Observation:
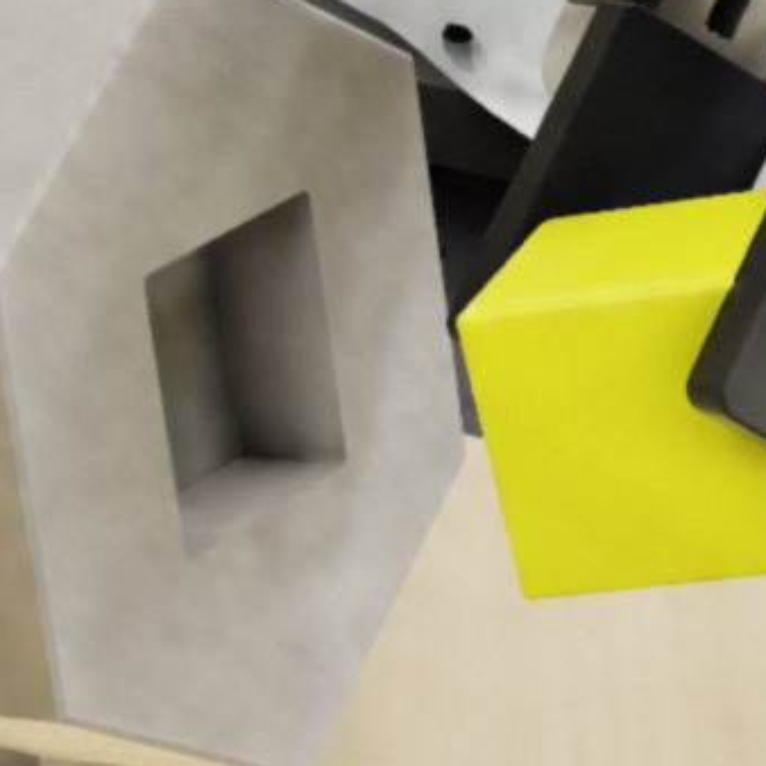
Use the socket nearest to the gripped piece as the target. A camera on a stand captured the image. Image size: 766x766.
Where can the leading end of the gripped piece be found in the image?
(531, 407)
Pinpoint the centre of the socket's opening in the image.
(248, 373)
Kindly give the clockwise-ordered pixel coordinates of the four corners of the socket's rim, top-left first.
(142, 277), (308, 187), (347, 462), (186, 564)
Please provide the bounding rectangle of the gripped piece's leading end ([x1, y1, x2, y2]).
[452, 218, 605, 604]
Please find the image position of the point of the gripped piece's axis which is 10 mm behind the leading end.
(628, 395)
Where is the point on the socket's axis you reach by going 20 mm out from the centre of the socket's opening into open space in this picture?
(417, 381)
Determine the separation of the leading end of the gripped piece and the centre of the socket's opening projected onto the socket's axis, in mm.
32.6
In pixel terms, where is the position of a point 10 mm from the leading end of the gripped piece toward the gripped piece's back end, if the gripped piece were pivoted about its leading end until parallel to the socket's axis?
(621, 412)
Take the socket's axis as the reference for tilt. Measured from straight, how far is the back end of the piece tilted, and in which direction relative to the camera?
10°, away from the camera
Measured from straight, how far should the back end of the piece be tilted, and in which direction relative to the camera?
10°, toward the camera
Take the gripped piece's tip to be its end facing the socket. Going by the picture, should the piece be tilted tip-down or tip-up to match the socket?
tip-up
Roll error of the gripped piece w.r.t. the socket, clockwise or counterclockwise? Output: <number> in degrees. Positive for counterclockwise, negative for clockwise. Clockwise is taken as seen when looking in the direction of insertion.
2
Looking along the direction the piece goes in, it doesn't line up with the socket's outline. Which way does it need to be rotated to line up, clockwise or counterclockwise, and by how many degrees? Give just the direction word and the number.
clockwise 2
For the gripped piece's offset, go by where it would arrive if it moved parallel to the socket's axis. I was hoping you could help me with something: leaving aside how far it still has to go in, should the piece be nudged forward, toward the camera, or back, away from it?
forward
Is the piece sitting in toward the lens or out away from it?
out
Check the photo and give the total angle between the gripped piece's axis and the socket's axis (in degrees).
14
